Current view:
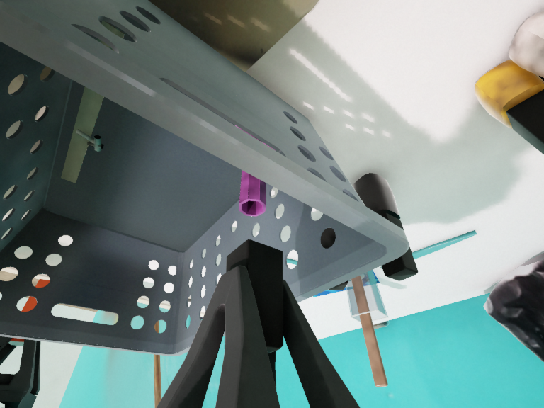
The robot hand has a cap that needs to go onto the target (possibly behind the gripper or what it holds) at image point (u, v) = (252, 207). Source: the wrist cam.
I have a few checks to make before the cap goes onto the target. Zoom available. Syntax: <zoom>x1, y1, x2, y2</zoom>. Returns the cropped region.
<zoom>180, 170, 330, 320</zoom>
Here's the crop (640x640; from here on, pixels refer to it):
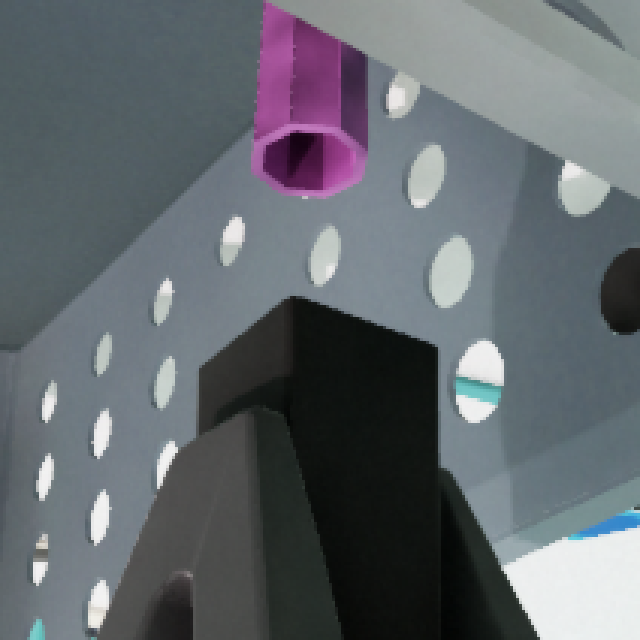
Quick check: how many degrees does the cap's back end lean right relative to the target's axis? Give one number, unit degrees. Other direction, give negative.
0.9
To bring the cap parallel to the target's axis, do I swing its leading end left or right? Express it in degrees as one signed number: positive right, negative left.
0.9
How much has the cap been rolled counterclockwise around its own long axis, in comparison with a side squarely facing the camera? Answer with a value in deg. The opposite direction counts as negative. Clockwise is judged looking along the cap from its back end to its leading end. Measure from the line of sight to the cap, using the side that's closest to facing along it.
-34.1
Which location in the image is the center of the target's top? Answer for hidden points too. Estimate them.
(308, 161)
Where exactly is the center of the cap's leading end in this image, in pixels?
(317, 361)
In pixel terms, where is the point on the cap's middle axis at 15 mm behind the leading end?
(316, 493)
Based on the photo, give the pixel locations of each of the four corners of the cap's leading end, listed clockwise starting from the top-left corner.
(192, 373), (291, 292), (443, 348), (339, 418)
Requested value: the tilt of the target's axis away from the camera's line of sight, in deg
50.6°
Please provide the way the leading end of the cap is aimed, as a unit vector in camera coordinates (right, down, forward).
[-0.04, -0.76, 0.64]
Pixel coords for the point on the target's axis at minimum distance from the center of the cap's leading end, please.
(301, 360)
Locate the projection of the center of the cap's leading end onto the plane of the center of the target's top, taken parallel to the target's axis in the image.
(322, 162)
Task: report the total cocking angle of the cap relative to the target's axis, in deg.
0.9°
